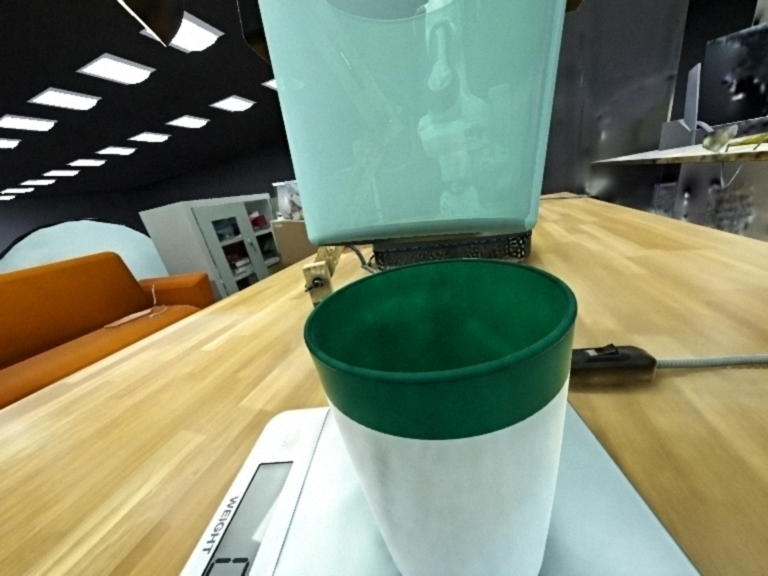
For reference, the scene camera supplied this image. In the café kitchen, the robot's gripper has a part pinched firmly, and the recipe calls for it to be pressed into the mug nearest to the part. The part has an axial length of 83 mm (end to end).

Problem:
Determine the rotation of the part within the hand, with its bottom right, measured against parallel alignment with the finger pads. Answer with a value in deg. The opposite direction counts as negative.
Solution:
0
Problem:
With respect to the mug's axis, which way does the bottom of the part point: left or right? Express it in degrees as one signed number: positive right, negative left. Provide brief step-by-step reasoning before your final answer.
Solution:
Bottom at (416, 240)
50 mm back along its center line: (408, 42)
If it were straight, that would be at (383, 16)
The difference has a component of 22.0 px right
At about 4.32 px/mm, that's 22.0 / 4.32 = 5.1 mm
Its top leans asin(5.1 / 50) = 6° that way, so its bottom points left
Answer: -6
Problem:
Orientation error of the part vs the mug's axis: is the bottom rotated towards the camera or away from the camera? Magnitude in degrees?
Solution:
towards, 13°
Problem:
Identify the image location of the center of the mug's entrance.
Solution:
(426, 294)
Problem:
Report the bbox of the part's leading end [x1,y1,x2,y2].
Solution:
[310, 230, 534, 246]
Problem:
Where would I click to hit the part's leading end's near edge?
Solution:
(419, 235)
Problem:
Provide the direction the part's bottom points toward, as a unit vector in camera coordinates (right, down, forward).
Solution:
[0.06, 0.99, 0.14]
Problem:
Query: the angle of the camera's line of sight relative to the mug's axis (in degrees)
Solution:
67°
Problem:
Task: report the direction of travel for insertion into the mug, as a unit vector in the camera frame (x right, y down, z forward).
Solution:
[0.19, 0.92, 0.34]
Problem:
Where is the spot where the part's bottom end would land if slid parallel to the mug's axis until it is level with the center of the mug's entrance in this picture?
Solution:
(424, 294)
